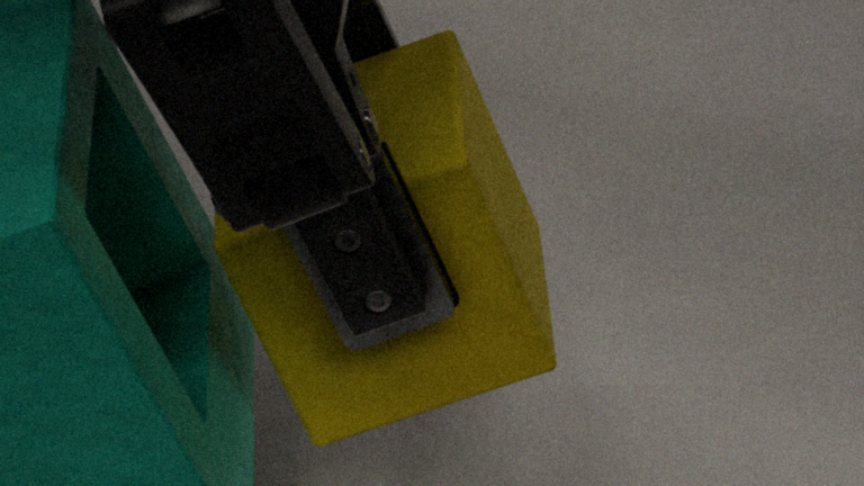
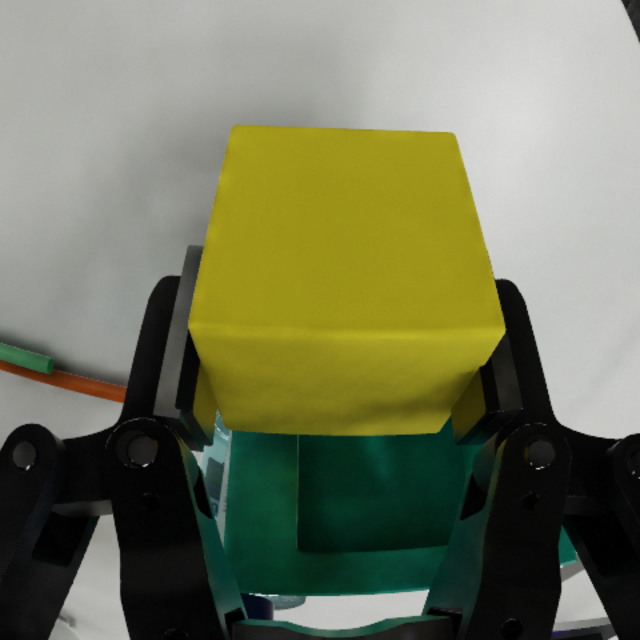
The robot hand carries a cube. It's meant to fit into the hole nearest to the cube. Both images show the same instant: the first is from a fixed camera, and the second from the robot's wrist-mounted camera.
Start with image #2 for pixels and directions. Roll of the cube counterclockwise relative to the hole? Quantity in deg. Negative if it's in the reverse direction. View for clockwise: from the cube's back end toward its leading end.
-1
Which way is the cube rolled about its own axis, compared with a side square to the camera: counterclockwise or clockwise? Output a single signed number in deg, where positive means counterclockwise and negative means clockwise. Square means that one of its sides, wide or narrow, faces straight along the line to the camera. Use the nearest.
5
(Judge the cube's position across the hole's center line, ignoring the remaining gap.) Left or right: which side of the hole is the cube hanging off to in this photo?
left
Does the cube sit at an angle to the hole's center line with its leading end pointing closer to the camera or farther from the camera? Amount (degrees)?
closer, 1 deg
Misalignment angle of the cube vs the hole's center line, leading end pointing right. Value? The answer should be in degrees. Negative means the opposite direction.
0
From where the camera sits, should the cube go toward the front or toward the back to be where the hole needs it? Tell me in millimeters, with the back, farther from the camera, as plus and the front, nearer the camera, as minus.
-19.8 mm
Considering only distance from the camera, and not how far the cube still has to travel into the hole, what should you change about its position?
Move it closer to the camera
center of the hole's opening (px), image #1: (151, 242)
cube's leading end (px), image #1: (264, 278)
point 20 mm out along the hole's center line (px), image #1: (250, 206)
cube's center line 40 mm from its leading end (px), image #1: (458, 211)
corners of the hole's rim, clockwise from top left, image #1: (97, 63), (210, 268), (206, 426), (84, 213)
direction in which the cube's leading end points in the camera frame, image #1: [-0.93, 0.32, 0.16]
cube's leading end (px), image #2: (333, 343)
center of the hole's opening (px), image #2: (399, 452)
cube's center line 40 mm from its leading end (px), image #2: (343, 245)
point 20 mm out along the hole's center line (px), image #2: (415, 428)
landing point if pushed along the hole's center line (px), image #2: (331, 361)
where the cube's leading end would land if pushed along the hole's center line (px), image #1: (211, 297)
